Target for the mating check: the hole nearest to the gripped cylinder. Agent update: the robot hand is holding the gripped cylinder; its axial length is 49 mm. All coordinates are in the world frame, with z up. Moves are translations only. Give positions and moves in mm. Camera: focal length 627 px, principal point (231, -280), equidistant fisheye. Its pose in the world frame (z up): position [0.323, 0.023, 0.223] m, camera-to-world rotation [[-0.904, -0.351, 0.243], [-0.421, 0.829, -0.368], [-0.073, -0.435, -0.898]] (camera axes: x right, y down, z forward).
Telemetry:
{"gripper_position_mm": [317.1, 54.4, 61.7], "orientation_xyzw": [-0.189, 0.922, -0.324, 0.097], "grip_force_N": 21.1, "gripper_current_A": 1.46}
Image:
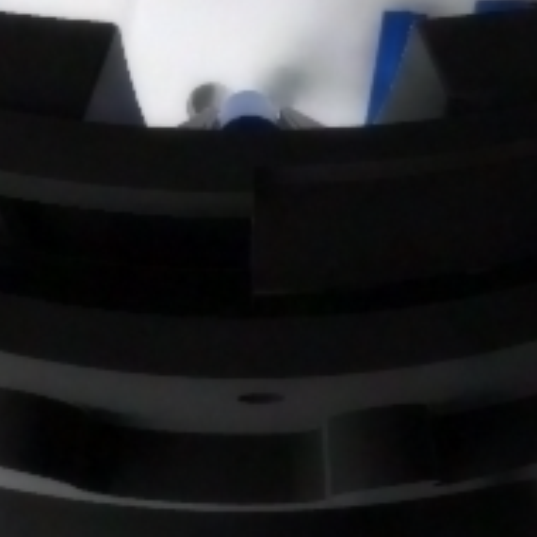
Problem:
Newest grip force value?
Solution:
21.1 N
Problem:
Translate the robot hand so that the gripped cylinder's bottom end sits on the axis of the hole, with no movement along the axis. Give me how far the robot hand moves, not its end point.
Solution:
[10.2, 4.6, 0.0]
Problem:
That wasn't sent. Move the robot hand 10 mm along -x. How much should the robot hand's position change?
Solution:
[-10.0, 0.0, 0.0]
